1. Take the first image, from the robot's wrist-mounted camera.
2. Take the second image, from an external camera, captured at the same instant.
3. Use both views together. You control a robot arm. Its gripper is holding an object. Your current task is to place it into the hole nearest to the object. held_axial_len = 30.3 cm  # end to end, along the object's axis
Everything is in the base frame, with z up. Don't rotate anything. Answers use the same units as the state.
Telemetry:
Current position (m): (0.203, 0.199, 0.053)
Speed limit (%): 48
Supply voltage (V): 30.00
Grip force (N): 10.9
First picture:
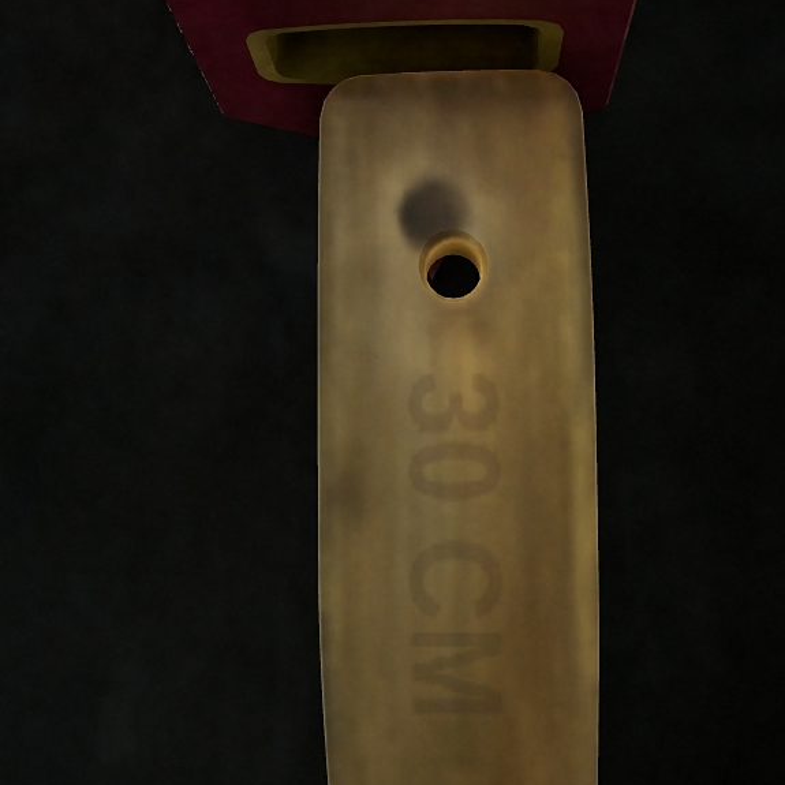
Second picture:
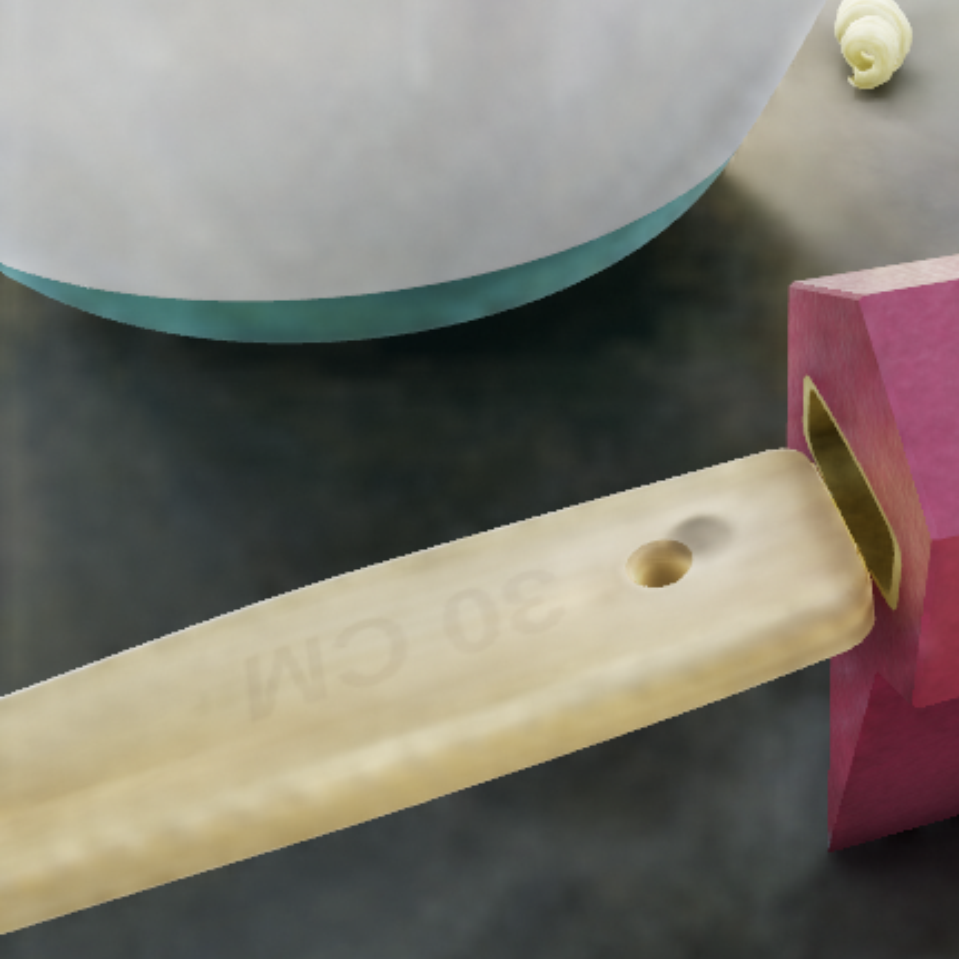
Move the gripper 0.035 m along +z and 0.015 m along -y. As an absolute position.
(0.203, 0.184, 0.088)

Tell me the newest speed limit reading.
48%
